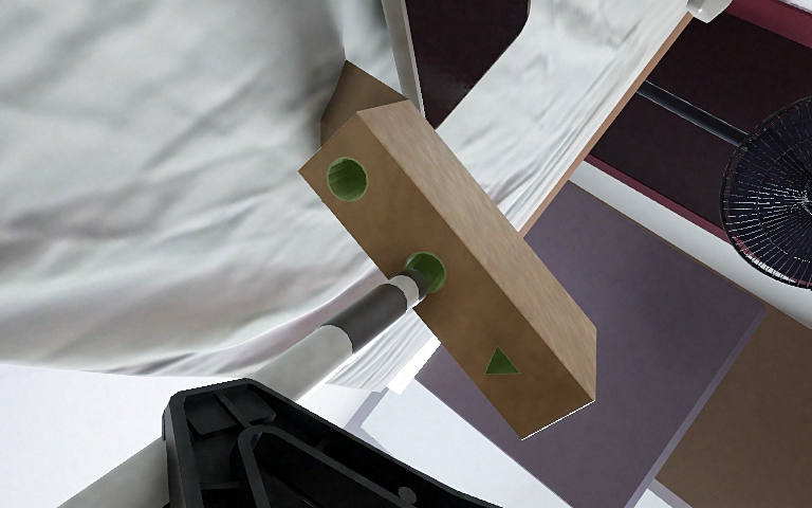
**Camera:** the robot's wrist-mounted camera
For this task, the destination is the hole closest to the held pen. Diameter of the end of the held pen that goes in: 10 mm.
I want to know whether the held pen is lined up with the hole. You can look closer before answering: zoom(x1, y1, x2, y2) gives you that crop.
zoom(350, 210, 490, 350)
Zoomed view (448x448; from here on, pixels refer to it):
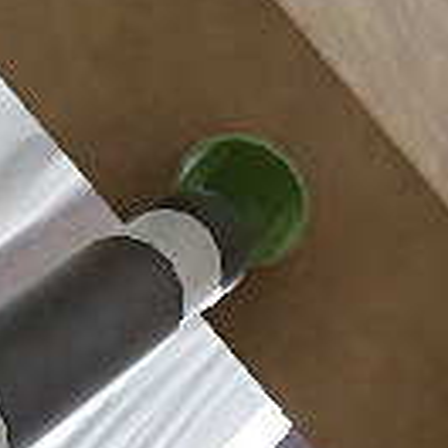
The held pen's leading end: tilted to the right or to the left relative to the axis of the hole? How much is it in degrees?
right, 3°
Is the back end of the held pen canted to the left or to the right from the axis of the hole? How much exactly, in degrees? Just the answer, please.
left, 3°
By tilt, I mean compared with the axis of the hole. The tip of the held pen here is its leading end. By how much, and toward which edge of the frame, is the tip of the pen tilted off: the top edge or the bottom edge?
5° toward the bottom edge
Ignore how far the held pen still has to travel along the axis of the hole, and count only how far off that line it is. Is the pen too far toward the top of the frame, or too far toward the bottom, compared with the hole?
Too far toward the bottom
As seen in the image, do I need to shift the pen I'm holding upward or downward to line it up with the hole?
upward
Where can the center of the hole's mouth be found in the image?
(239, 201)
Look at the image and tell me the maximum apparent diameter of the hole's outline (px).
132 px
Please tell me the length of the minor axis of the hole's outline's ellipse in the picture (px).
117 px
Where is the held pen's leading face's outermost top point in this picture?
(202, 182)
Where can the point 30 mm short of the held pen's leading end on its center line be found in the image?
(54, 350)
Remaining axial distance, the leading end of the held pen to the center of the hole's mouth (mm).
2.8 mm
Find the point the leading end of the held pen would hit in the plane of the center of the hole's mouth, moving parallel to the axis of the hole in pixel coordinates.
(209, 227)
